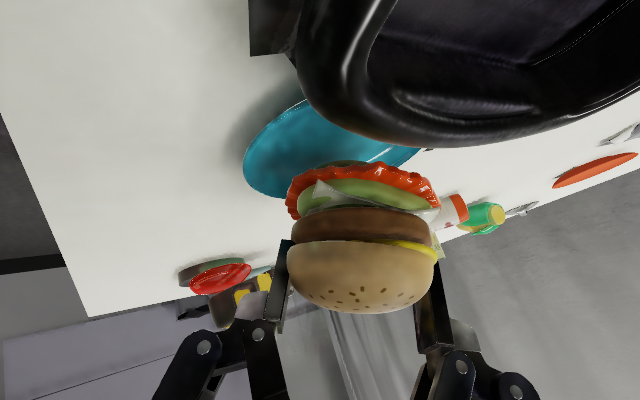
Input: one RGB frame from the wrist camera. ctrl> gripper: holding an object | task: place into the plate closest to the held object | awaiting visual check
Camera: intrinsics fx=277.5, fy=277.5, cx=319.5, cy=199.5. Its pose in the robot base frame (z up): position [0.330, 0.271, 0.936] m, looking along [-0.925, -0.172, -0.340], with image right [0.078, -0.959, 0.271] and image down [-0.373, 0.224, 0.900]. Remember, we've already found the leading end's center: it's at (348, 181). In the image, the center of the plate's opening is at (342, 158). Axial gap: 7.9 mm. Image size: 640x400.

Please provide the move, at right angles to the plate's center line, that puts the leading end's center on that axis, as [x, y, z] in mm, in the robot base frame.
[13.0, 3.1, 0.0]
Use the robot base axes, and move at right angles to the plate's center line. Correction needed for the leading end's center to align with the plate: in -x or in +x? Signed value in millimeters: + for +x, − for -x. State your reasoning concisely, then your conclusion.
Move right ≈ 1.0 mm, along [0.31, -0.95, 0.00]
Move away from the camera ≈ -13.3 mm, along [-0.95, -0.31, 0.00]
x: 1.0 × 0.31 + -13.3 × -0.95 = 12.9 mm
Answer: +12.9
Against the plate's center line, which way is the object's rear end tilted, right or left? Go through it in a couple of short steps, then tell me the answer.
Leading end at (348, 181)
50 mm back along its center line: (345, 274)
If it were straight, that would be at (380, 272)
The difference has a component of 32.7 px left
At about 2.11 px/mm, that's 32.7 / 2.11 = 15.5 mm
Its rear end leans asin(15.5 / 50) = 18° that way, so its leading end points right
Answer: Left
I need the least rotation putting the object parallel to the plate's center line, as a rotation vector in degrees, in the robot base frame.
[20, -3, 0]
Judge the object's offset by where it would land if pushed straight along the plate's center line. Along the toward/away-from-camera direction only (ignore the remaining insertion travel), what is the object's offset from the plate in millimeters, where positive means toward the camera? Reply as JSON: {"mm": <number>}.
{"mm": -13.3}
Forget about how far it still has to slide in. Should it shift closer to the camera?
Yes
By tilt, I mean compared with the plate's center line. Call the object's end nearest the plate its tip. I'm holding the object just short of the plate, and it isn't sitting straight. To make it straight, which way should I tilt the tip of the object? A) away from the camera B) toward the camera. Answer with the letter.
B
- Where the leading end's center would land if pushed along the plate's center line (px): (344, 168)
